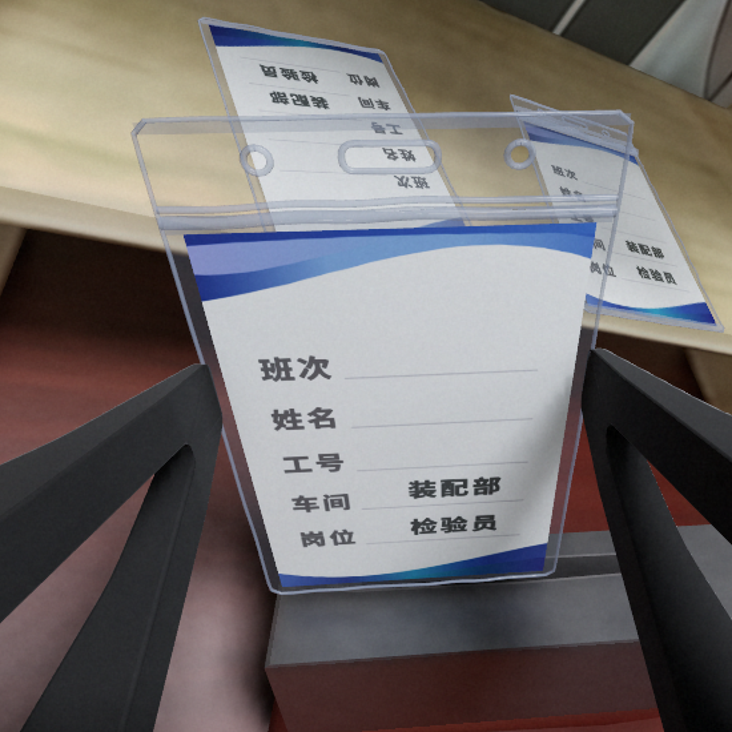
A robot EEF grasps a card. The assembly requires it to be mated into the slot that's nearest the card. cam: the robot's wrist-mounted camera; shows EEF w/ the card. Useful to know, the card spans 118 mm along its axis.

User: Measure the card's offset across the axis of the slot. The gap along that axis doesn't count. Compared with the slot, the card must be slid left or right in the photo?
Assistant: Right
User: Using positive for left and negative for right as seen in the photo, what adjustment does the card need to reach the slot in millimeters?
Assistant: -22.9 mm
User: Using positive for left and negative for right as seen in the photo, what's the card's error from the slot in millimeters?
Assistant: +22.9 mm
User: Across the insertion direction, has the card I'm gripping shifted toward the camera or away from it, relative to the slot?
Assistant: It has shifted toward the camera.
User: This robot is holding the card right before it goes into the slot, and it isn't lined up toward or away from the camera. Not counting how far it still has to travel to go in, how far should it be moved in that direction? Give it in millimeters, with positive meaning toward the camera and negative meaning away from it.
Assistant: -5.8 mm
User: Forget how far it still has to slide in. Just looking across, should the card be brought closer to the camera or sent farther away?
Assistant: farther away
